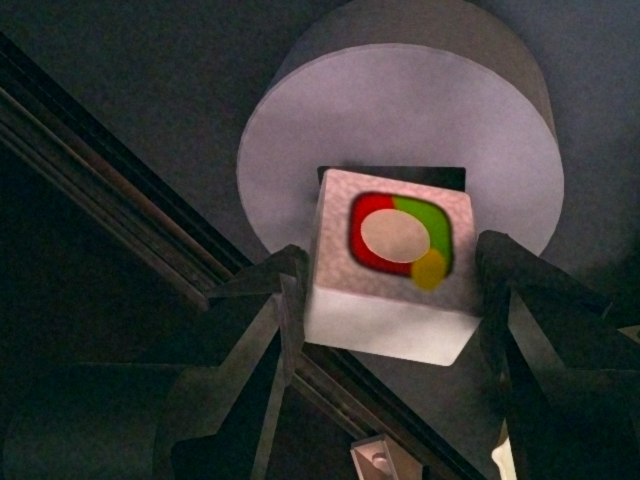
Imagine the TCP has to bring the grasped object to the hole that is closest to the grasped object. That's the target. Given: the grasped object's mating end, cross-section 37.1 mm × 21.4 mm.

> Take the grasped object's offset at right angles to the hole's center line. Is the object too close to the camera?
Yes.

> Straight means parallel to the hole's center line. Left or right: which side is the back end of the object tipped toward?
Right

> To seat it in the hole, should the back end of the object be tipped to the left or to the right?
left

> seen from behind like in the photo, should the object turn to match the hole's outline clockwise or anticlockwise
anticlockwise

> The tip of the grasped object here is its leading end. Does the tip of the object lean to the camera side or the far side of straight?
It leans to the camera side, by 8°.

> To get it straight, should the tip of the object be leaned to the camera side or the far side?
Lean it 8° to the far side.

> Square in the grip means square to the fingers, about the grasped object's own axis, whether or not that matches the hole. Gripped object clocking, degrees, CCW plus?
-14°
